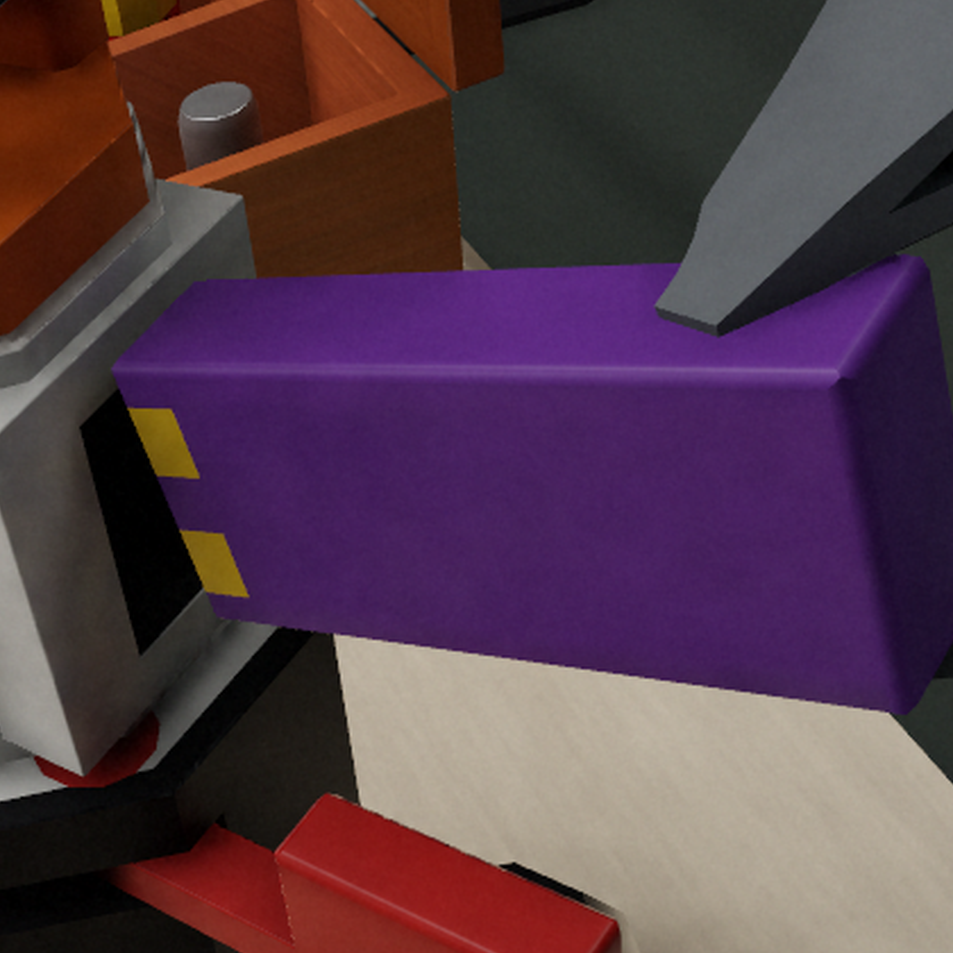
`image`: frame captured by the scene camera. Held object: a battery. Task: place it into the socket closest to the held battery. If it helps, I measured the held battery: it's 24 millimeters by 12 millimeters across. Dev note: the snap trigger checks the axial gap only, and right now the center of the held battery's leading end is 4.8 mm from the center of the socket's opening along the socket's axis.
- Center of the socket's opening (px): (161, 498)
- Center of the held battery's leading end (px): (201, 453)
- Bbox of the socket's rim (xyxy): [77, 319, 233, 662]
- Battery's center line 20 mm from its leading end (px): (441, 467)
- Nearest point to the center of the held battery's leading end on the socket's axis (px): (211, 515)
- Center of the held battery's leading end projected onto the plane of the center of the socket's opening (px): (149, 437)
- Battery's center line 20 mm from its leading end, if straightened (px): (444, 529)
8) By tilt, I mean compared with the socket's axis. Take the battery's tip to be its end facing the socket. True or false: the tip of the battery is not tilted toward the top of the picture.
True
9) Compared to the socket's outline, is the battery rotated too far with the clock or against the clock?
with
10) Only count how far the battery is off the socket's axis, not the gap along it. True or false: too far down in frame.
False
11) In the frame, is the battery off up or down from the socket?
up
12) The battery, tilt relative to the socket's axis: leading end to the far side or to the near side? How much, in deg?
8 degrees to the far side
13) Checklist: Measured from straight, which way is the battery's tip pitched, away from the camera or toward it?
The tip is pitched 8° away from the camera.
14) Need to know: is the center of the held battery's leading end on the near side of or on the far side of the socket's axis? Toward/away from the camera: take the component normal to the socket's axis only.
Near side
